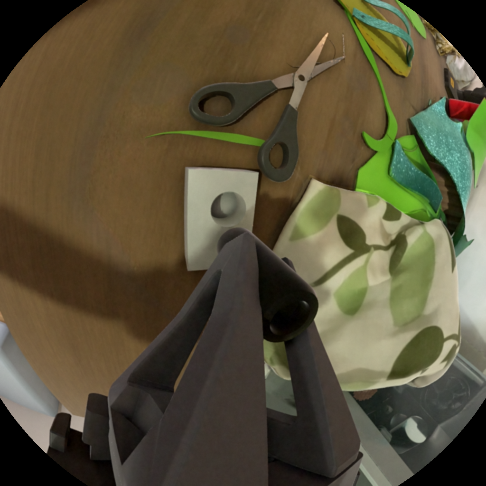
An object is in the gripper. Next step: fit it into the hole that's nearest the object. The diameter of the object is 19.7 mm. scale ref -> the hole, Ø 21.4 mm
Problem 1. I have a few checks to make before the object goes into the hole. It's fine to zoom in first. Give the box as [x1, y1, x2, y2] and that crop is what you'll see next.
[120, 170, 360, 410]
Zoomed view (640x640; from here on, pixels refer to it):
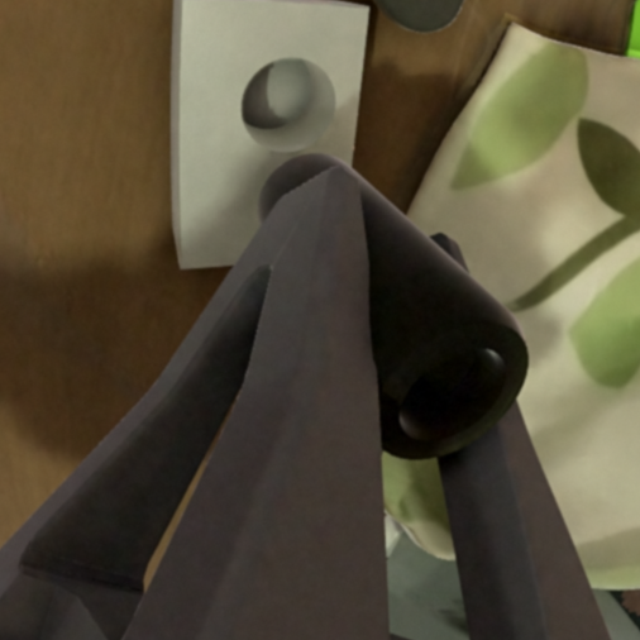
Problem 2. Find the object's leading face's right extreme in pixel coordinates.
(358, 195)
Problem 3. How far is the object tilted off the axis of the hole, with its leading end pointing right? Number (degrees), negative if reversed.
2.1
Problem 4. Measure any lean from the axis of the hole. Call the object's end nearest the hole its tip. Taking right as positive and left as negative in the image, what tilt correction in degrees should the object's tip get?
-2.1°
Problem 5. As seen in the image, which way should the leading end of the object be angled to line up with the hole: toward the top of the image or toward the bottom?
top
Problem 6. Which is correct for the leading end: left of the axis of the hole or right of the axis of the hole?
Left
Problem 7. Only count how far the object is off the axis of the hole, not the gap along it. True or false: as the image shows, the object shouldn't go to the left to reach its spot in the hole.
True
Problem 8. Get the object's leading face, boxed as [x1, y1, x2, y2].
[257, 151, 357, 249]
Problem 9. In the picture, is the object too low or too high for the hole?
It's too low in the picture.
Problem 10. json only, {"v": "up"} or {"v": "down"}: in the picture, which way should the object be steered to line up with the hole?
{"v": "up"}
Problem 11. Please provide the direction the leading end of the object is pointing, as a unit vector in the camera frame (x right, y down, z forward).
[-0.30, -0.34, 0.89]
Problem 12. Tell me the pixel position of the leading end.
(308, 201)
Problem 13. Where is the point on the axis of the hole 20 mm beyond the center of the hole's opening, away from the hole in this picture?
(318, 133)
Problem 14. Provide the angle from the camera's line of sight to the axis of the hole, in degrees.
21.4
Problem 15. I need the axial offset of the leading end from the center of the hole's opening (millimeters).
24.2
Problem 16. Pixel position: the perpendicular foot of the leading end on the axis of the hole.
(326, 140)
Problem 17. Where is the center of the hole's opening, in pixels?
(289, 106)
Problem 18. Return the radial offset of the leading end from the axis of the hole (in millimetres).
12.1
